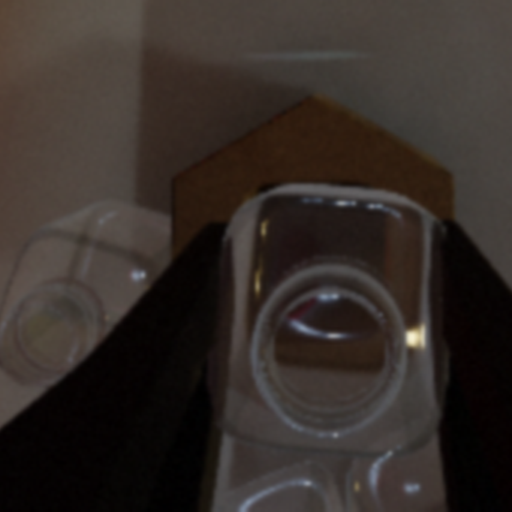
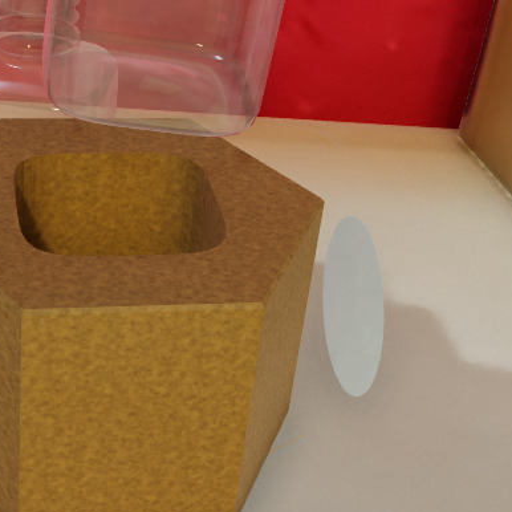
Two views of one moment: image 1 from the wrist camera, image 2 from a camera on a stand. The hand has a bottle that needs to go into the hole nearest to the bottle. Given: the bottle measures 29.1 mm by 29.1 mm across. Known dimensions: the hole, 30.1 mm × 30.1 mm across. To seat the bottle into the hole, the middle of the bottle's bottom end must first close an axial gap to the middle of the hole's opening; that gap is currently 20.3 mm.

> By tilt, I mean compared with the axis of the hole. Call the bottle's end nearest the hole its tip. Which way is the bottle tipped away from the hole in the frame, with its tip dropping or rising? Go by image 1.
dropping

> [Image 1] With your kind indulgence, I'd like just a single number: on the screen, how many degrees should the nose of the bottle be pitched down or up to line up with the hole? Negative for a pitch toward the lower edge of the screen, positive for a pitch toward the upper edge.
+5°

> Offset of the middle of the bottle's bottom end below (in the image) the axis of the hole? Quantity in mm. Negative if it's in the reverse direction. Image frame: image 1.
-2.1

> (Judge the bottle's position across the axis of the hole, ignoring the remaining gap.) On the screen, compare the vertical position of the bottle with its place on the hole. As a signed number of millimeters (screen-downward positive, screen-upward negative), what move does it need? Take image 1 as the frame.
+2.1 mm

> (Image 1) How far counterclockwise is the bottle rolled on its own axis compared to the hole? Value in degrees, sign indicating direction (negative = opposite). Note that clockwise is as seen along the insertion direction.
-6

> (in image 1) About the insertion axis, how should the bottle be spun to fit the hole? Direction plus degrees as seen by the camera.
CCW 6°

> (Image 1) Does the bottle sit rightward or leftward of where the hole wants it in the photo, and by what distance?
Rightward, 5.0 mm

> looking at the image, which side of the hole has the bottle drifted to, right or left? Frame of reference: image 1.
right
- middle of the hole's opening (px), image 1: (313, 261)
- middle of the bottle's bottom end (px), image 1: (336, 274)
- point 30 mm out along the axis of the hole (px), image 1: (302, 302)
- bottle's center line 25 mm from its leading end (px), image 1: (334, 299)
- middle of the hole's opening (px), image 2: (117, 200)
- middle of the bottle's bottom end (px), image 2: (145, 90)
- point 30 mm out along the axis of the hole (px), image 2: (130, 8)
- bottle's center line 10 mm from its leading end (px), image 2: (157, 21)
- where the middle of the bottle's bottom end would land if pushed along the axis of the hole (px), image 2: (136, 218)
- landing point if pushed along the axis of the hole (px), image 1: (339, 250)
